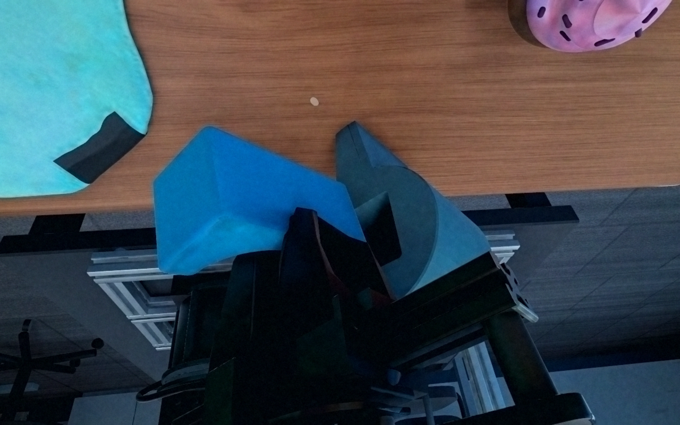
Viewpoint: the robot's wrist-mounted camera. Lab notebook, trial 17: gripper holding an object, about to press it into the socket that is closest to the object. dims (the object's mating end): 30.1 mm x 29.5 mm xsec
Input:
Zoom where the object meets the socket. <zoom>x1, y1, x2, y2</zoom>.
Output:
<zoom>110, 0, 480, 370</zoom>
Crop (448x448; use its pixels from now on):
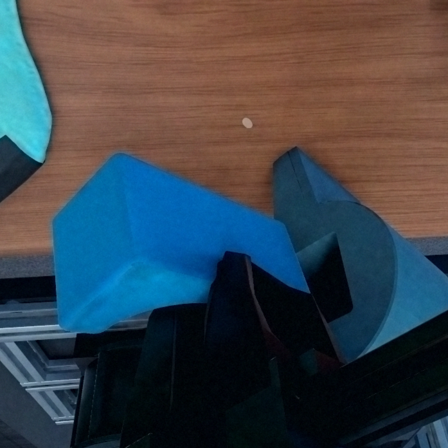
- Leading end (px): (265, 287)
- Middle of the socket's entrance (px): (306, 288)
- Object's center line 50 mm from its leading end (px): (125, 244)
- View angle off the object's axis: 41.1 deg
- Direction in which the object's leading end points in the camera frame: [0.61, 0.24, 0.76]
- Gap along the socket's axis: 15.8 mm
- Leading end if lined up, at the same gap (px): (274, 270)
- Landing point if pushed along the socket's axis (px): (297, 304)
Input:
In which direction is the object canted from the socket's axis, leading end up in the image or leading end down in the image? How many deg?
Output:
Up, 6.8 deg
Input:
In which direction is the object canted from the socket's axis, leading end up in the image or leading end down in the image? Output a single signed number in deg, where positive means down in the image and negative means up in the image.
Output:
-6.8
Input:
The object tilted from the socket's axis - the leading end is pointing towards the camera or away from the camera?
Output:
Away
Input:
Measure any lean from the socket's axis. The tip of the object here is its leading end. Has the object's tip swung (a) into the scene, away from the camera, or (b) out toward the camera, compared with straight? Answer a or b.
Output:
a
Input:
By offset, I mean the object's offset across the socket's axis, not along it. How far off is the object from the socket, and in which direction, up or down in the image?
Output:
6.0 mm down
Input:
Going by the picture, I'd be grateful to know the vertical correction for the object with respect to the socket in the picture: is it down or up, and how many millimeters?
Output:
Up, 6.0 mm
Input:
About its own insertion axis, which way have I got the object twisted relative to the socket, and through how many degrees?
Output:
Counterclockwise, through 4.6 degrees.
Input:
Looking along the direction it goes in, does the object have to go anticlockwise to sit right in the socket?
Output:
No
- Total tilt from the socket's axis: 11.1 deg
